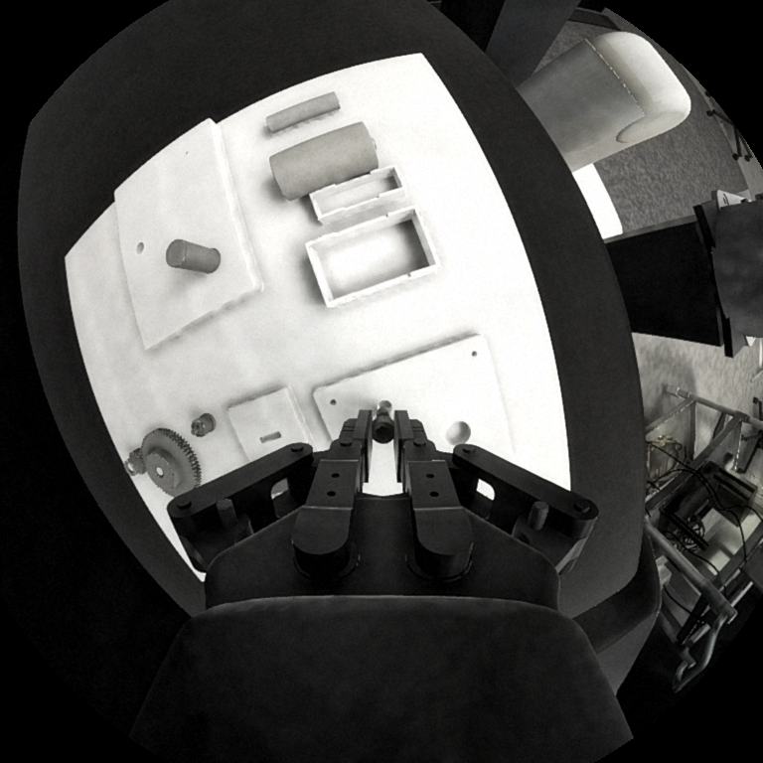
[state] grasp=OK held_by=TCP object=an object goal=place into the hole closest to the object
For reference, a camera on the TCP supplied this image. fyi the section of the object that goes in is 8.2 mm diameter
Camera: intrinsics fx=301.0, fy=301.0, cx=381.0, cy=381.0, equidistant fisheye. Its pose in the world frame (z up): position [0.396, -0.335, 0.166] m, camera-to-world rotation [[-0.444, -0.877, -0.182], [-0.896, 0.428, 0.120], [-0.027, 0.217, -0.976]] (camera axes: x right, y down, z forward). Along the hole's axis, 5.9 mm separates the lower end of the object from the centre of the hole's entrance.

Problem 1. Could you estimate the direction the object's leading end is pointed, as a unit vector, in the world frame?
[0.05, -0.02, -1.00]
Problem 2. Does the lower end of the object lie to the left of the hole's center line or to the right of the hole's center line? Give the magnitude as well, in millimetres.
0 mm
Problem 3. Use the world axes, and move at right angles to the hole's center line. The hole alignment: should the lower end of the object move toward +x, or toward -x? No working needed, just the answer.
+x
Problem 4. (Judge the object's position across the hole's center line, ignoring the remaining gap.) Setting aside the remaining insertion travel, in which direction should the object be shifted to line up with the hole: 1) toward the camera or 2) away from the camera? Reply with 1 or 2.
1
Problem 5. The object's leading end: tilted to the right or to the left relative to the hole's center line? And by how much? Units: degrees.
0 degrees
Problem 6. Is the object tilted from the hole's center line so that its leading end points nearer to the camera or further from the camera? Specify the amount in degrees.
3 degrees nearer
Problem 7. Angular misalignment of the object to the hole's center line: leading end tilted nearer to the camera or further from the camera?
Nearer
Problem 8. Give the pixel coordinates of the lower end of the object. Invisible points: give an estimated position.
[384, 412]
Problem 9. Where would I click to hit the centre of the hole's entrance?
[384, 407]
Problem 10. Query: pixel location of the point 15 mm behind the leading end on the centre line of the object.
[383, 422]
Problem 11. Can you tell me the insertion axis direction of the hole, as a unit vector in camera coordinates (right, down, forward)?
[0.03, -0.22, 0.98]
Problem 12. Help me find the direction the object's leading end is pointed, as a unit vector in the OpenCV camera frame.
[0.03, -0.27, 0.96]
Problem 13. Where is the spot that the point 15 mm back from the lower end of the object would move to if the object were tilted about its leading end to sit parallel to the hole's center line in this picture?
[383, 421]
